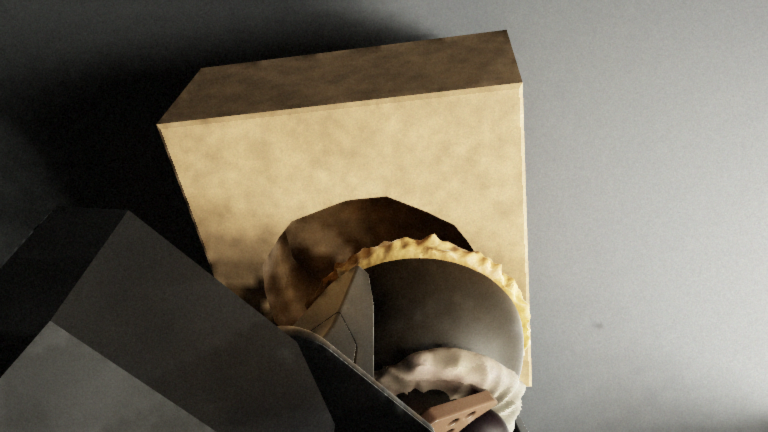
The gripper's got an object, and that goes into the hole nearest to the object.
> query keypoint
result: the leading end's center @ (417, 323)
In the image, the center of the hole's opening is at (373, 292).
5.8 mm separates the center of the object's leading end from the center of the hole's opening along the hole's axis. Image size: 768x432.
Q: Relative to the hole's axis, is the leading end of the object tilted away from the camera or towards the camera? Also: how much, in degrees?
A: 1° away
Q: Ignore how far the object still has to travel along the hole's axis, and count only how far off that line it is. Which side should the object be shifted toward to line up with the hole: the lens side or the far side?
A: the lens side
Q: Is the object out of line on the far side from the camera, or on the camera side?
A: On the far side from the camera, 5.6 mm.
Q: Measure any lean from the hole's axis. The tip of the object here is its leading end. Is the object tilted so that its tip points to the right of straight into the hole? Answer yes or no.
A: no
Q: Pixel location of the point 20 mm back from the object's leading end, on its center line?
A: (419, 374)
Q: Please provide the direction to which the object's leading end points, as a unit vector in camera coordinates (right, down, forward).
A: [0.02, -0.54, 0.84]
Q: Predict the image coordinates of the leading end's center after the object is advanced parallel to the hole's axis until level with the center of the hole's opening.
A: (418, 309)
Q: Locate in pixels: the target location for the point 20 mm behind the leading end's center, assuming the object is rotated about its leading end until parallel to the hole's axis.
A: (416, 375)
